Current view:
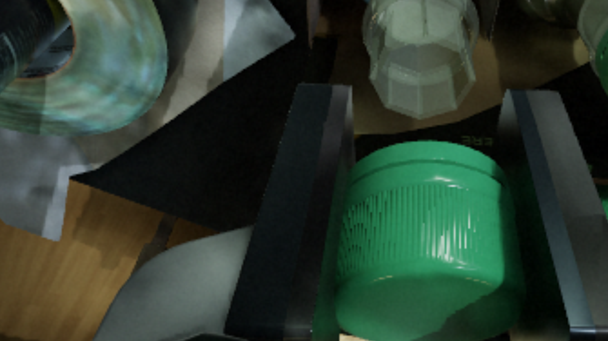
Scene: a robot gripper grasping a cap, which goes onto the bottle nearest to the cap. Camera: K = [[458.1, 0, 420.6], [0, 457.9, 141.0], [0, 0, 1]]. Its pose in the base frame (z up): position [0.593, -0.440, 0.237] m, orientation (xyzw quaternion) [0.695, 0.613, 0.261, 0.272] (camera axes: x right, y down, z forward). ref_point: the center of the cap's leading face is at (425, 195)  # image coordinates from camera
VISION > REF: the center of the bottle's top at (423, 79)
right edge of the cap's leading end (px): (508, 192)
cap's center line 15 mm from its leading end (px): (427, 291)
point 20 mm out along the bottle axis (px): (427, 152)
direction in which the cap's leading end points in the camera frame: [-0.01, -0.74, 0.67]
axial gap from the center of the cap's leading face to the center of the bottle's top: 0.029 m
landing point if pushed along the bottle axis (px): (420, 80)
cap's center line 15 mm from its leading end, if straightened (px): (429, 287)

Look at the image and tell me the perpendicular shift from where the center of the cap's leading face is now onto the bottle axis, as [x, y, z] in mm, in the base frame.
[-0.2, 0.7, 0.0]

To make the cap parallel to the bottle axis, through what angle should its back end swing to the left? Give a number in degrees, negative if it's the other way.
-1

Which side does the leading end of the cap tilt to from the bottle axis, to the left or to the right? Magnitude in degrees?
right, 1 degree

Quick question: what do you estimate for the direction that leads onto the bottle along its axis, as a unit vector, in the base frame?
[0.00, 0.00, -1.00]

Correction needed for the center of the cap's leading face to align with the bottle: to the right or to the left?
right

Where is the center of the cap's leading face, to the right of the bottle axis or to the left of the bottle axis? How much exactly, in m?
left, 0.001 m

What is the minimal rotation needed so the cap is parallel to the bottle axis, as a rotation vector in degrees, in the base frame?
[-1, -3, 0]

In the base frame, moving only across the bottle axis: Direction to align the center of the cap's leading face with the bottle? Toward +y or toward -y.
+y

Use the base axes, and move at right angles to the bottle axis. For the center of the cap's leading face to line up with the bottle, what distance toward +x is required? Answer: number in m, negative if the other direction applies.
0.000

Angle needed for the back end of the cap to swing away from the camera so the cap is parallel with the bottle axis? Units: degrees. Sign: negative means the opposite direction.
-4

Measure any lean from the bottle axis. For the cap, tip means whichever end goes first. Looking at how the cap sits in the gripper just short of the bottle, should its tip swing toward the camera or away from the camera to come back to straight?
Its tip should swing 4° away from the camera.
